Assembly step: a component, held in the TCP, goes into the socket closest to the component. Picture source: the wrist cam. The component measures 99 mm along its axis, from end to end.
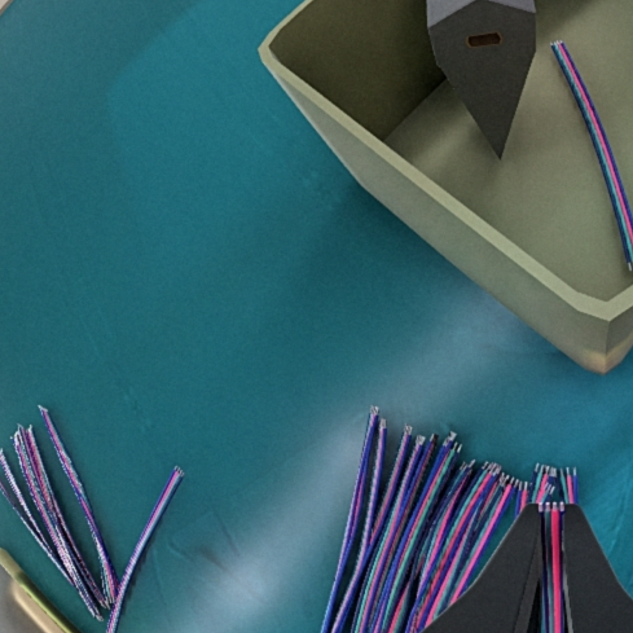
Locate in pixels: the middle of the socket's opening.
(484, 39)
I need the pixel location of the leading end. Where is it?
(551, 503)
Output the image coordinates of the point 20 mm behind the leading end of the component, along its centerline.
(550, 563)
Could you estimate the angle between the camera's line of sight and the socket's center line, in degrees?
46.6
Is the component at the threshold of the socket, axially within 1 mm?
no
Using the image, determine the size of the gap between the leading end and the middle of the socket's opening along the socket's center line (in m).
0.109
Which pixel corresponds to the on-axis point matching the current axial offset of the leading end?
(551, 501)
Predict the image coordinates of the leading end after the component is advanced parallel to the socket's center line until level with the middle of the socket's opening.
(483, 32)
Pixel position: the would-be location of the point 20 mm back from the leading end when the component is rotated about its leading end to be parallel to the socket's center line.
(569, 604)
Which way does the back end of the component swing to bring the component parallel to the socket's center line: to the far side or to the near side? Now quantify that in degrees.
43.7° to the near side
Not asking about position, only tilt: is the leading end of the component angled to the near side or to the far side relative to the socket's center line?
near side
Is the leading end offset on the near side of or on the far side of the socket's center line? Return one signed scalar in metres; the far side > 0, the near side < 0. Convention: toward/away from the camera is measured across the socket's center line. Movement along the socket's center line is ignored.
-0.003
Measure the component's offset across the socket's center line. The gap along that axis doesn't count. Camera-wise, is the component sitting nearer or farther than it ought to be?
nearer
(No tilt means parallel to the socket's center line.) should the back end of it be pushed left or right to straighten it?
right
